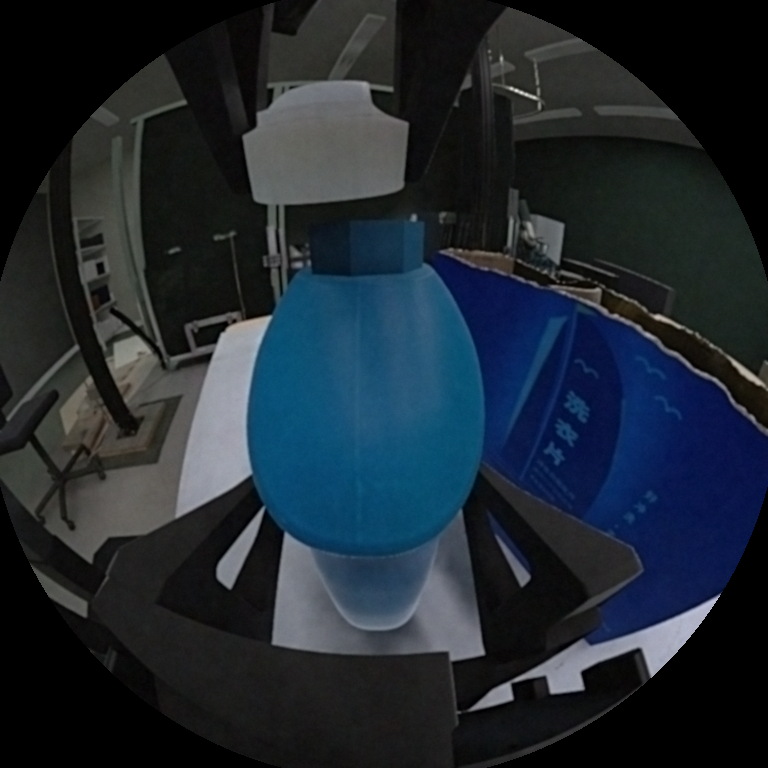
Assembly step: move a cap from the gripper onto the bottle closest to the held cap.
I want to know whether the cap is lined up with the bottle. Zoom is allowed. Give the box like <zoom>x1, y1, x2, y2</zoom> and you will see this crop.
<zoom>180, 20, 500, 340</zoom>
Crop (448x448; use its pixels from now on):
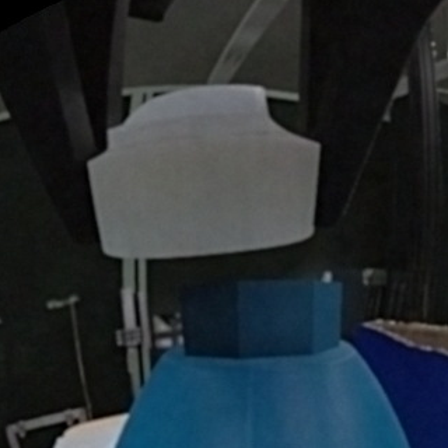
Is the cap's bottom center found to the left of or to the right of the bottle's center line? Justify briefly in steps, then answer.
Bottom at [207, 230], bottle at [256, 281]
Gap along the axis ≈ 8.8 mm
Pushed straight on, it lands at [209, 283]
Its miss has a component of 47.4 px left
Scale that way ≈ 6.39 px/mm
Offset = 47.4 / 6.39 = 7.4 mm
So: left
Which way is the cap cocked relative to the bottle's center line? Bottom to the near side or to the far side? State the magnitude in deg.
far side, 20°
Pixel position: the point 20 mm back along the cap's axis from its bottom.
[203, 107]
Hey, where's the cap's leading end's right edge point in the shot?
[312, 228]
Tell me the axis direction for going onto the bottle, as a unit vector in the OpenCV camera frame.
[0.00, 0.84, 0.55]
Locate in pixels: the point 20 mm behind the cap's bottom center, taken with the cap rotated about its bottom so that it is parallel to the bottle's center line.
[207, 118]
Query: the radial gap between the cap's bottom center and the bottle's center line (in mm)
7.8 mm
